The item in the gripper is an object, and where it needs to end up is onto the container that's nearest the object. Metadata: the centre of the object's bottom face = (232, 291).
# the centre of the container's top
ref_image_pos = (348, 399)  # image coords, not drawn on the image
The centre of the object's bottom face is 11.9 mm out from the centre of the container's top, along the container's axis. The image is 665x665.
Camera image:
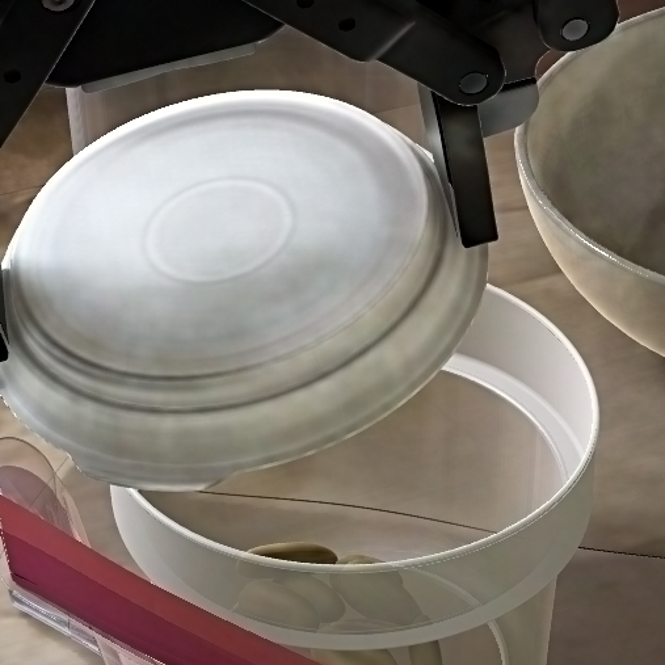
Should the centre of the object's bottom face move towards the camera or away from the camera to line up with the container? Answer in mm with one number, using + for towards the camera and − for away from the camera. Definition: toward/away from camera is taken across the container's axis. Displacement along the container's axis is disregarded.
19.3
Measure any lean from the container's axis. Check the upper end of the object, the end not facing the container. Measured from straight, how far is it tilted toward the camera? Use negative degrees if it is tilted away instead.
9°
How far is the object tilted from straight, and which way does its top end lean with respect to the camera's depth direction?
9 degrees, top end toward the camera
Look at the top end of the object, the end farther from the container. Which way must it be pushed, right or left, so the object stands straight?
Right
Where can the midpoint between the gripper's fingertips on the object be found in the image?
(242, 311)
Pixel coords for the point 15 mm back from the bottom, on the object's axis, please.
(215, 233)
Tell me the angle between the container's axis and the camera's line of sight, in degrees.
53°
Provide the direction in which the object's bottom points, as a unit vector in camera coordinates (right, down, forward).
[0.16, 0.72, 0.68]
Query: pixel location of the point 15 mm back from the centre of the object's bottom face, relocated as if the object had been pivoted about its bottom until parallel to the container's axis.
(229, 224)
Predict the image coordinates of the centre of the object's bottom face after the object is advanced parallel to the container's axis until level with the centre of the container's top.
(235, 342)
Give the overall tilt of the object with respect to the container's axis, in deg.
13°
